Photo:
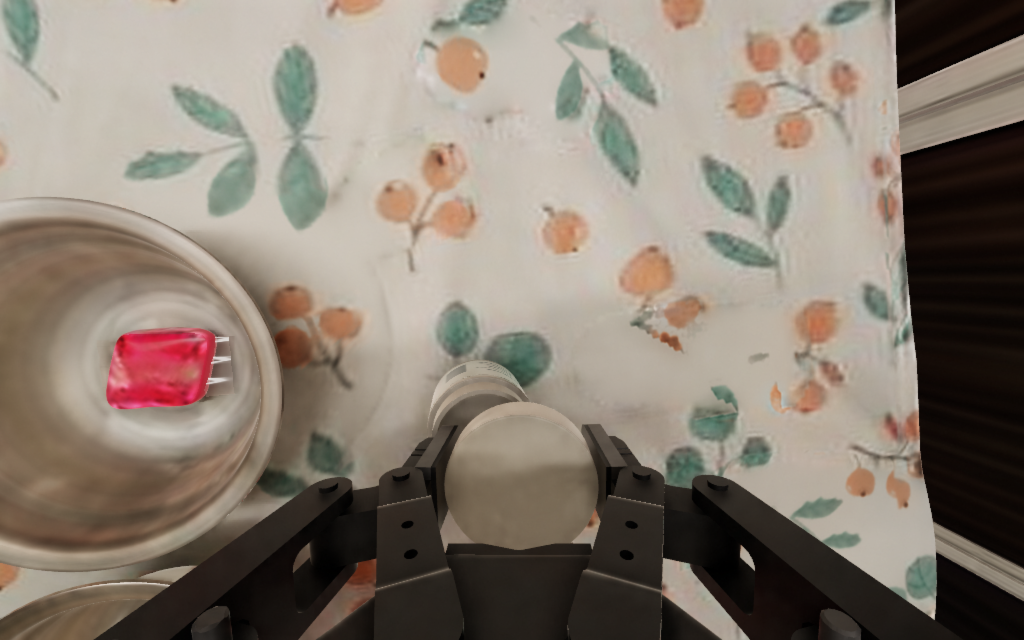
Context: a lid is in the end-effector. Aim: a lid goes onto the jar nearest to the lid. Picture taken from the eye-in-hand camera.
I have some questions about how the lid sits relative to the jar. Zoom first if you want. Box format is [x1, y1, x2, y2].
[350, 340, 650, 640]
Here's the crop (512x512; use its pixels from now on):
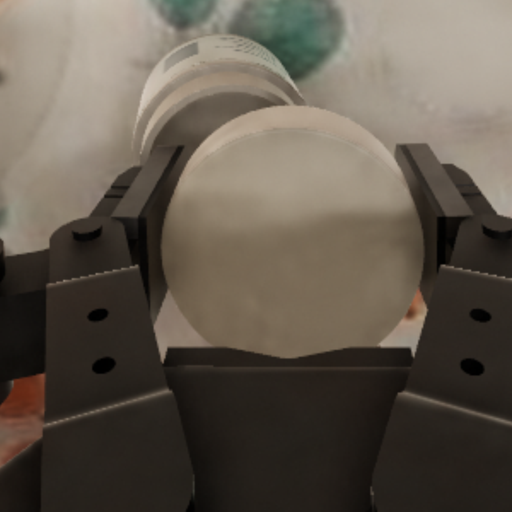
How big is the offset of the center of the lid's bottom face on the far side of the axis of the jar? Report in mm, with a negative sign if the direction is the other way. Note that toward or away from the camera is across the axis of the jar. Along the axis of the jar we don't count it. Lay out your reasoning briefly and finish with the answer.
Leading end at [292, 221], jar at [229, 171]
Gap along the axis ≈ 19.4 mm
Pushed straight on, it lands at [278, 181]
Its miss has a component of 23.2 px away from the camera
Scale that way ≈ 3.96 px/mm
Offset = 23.2 / 3.96 = 5.9 mm
Answer: 5.9
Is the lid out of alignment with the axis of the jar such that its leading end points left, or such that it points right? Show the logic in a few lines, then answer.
Leading end at [292, 221]
10 mm back along its center line: [291, 247]
If it were straight, that would be at [300, 246]
The difference has a component of 9.1 px left
At about 5.12 px/mm, that's 9.1 / 5.12 = 1.8 mm
Its tail end leans asin(1.8 / 10) = 10° that way, so its leading end points right
Answer: Right
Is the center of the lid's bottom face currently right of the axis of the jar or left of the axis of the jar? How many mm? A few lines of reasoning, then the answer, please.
Leading end at [292, 221], jar at [229, 171]
Gap along the axis ≈ 19.4 mm
Pushed straight on, it lands at [278, 181]
Its miss has a component of 45.2 px right
Scale that way ≈ 4.19 px/mm
Offset = 45.2 / 4.19 = 10.8 mm
Answer: Right, 10.8 mm
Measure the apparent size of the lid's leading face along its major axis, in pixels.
241 px
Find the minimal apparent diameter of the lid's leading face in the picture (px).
226 px
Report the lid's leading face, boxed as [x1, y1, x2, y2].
[172, 104, 413, 332]
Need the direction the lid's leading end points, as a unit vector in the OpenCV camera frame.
[0.03, -0.12, 0.99]
